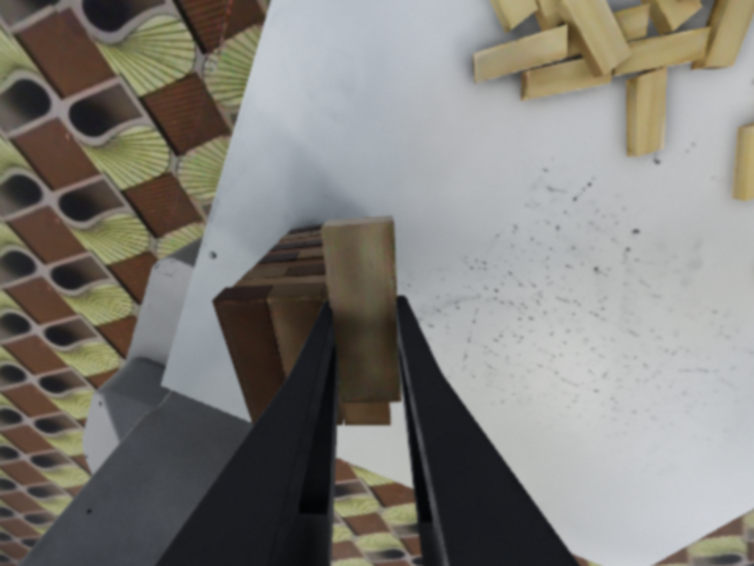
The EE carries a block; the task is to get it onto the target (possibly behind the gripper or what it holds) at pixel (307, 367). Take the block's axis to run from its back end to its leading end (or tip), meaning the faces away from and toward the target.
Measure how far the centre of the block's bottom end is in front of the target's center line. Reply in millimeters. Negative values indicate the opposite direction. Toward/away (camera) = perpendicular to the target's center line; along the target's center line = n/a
38.3
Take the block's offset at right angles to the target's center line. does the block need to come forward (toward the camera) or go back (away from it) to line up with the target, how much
back, 38.3 mm
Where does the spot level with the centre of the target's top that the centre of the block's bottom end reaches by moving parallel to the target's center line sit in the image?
(366, 300)
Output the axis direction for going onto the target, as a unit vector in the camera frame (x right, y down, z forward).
[0.06, -0.39, 0.92]
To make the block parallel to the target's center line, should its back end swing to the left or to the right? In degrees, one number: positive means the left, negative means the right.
-1
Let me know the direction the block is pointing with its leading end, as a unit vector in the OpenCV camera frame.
[0.07, -0.33, 0.94]
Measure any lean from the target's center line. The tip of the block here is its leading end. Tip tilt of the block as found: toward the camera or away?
As found, the tip is tilted 4° away from the camera.
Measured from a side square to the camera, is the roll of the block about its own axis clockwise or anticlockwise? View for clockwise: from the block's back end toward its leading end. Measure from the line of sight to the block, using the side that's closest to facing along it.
Anticlockwise
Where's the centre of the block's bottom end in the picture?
(366, 307)
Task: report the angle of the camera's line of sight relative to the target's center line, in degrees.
42°
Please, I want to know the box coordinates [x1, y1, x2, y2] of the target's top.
[264, 293, 343, 427]
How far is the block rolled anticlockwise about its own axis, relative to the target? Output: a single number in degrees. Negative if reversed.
-1
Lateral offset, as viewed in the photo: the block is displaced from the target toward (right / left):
Right
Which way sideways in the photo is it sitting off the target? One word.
right
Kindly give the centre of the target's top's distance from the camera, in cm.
14.3 cm
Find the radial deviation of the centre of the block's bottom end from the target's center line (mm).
42.6 mm
